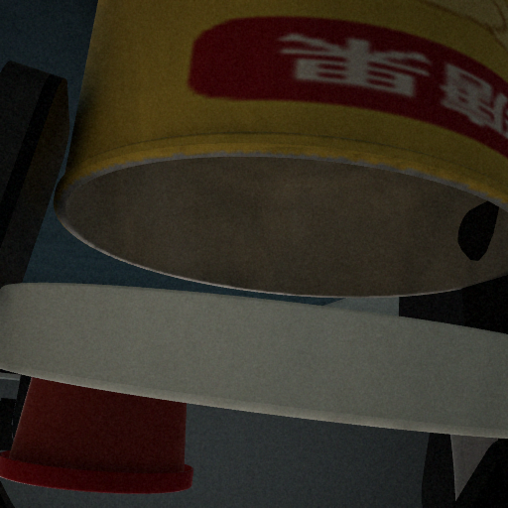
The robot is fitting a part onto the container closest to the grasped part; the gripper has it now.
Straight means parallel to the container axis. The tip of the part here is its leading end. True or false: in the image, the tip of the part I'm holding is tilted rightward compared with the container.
True
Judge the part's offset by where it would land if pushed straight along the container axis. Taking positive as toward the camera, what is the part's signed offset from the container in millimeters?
+4.8 mm
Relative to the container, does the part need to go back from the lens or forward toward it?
Back from the lens, 4.8 mm.
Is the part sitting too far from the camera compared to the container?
No
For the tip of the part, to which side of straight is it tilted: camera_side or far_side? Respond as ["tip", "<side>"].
["tip", "camera_side"]
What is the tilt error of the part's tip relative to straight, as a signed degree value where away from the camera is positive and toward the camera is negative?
-5°
